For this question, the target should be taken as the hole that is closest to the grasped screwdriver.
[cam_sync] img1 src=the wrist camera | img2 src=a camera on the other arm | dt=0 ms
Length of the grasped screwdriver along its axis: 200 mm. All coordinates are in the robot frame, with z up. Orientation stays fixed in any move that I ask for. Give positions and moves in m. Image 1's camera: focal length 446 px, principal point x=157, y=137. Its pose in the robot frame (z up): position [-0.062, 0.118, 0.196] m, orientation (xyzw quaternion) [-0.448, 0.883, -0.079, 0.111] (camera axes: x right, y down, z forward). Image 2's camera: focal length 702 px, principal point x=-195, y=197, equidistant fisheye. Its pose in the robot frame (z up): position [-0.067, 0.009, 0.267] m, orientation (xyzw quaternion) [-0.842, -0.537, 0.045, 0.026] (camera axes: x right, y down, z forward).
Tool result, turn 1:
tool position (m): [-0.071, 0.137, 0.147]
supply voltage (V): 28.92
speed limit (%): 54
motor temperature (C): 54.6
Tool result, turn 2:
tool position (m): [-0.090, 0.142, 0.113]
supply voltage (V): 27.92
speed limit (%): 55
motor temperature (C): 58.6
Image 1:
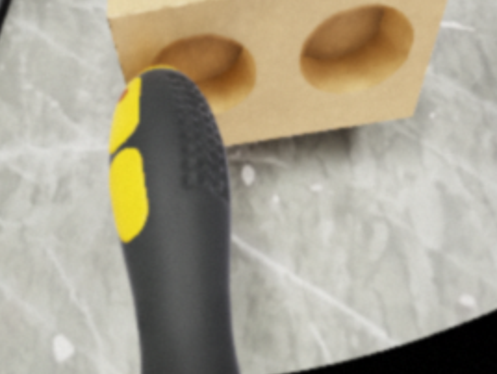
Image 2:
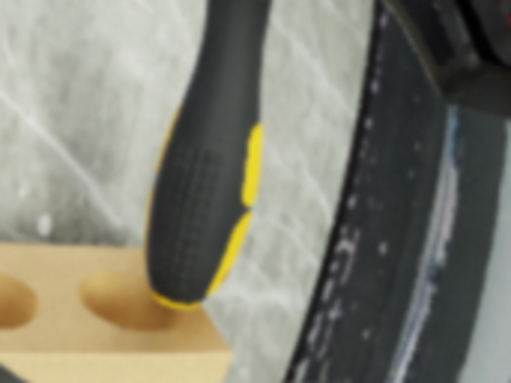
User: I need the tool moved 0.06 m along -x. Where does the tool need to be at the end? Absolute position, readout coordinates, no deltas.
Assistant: [-0.150, 0.142, 0.113]
